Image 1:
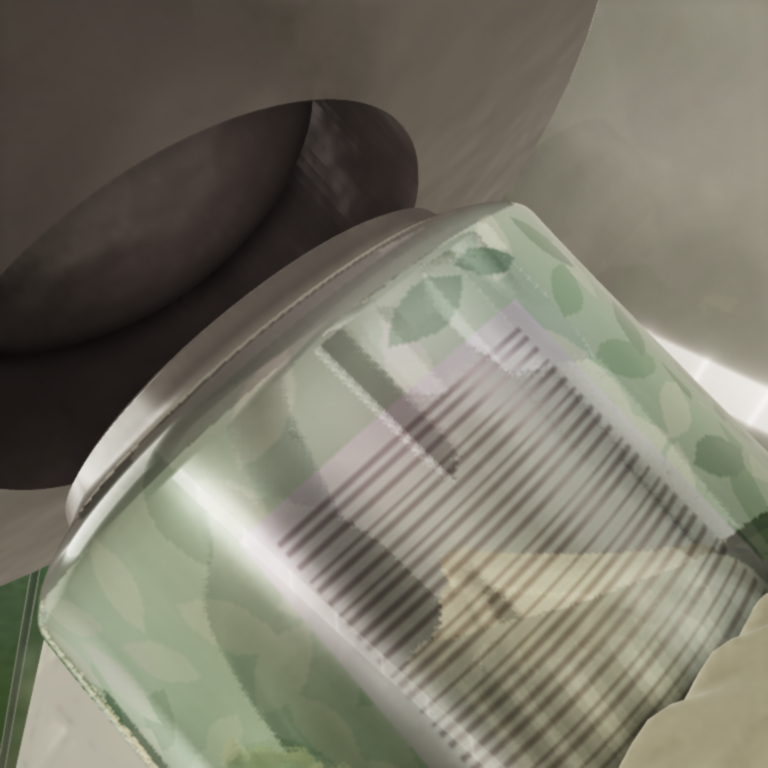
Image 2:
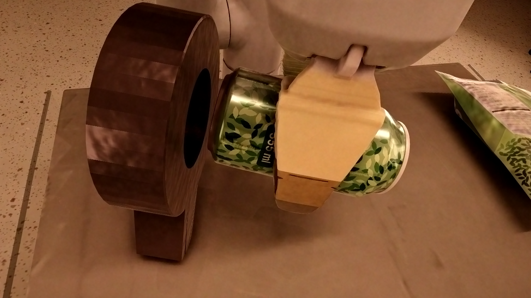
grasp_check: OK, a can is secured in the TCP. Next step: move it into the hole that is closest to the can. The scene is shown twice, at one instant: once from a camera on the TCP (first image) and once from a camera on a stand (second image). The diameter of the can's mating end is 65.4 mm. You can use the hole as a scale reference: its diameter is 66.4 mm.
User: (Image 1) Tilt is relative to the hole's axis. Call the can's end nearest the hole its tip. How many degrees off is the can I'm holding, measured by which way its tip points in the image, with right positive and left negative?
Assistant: -3°

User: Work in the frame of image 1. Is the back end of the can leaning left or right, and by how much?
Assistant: Right, 3°

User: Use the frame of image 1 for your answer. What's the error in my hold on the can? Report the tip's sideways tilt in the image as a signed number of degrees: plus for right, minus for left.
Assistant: -3°

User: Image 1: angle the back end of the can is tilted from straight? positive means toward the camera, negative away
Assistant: -5°

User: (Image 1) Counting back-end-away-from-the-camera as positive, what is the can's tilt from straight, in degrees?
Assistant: 5 degrees

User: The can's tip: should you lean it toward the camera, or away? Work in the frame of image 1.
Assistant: away

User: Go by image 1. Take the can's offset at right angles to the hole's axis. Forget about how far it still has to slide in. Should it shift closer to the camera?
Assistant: No

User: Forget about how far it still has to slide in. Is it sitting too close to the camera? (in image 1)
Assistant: Yes

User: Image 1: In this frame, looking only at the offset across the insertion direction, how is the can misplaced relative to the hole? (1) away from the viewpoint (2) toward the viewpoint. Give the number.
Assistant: 2
